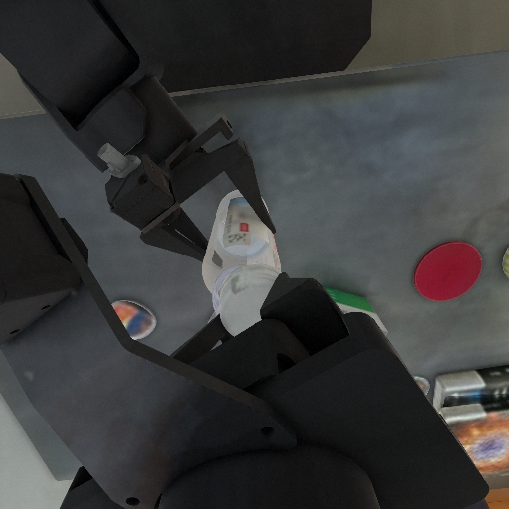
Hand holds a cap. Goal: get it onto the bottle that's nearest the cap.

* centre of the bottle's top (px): (241,303)
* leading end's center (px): (256,294)
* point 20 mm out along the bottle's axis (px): (241,323)
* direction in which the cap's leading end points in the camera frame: [-0.02, -0.41, 0.91]
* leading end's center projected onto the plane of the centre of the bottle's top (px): (255,290)
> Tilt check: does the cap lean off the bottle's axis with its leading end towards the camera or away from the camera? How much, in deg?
0 deg
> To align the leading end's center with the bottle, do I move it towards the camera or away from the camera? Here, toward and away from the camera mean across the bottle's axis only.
away
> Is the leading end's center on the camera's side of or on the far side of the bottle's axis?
camera's side
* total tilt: 0 deg
